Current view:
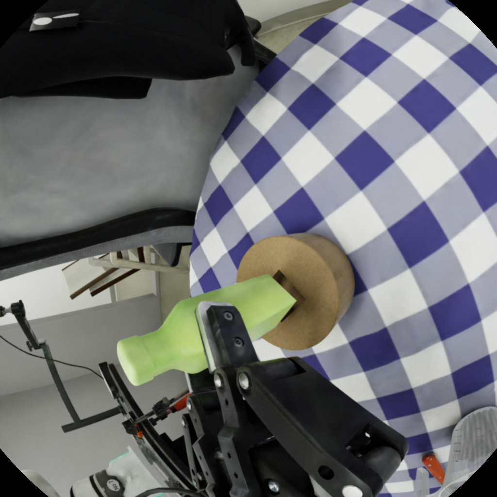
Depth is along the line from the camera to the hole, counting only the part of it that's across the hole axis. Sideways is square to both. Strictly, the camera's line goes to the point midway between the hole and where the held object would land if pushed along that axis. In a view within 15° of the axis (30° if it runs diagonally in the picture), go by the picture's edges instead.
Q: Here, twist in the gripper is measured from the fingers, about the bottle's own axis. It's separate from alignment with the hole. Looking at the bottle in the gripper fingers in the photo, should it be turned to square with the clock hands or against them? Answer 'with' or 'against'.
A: with
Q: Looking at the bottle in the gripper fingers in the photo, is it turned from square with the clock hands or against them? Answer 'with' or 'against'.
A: against
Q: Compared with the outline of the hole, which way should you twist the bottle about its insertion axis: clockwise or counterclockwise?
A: Twist it clockwise.
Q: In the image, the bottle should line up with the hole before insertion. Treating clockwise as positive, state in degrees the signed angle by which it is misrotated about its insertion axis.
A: -6°
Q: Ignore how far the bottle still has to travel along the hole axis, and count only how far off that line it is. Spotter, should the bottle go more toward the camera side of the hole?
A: No
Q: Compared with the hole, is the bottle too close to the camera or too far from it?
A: Too close
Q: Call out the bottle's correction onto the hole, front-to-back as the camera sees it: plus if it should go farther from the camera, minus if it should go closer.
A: +2.5 mm
